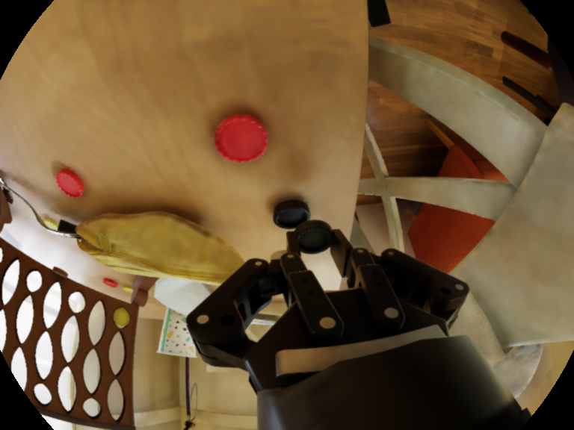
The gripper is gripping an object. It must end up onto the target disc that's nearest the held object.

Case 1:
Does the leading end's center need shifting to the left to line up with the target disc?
Yes
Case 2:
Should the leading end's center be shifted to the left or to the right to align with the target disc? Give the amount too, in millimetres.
15 mm left
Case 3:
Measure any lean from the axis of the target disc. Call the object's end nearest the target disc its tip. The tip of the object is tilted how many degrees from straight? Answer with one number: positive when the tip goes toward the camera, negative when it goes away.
-13°
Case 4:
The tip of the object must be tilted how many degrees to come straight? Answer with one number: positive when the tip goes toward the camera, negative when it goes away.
+13°
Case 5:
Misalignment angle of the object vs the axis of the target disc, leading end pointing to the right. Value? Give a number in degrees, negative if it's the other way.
1
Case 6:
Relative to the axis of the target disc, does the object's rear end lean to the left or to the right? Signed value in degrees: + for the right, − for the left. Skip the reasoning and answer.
-1
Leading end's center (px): (312, 234)
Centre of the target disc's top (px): (292, 218)
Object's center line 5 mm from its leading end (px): (313, 239)
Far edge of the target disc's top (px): (294, 229)
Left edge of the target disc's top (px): (273, 221)
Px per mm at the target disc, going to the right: 1.2
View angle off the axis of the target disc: 53 deg
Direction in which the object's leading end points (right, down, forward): [-0.03, -0.63, 0.77]
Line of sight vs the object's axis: 45 deg
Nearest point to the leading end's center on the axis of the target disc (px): (294, 236)
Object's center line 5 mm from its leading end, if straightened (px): (313, 239)
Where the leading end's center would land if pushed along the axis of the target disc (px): (309, 217)
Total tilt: 13 deg
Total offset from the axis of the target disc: 15 mm
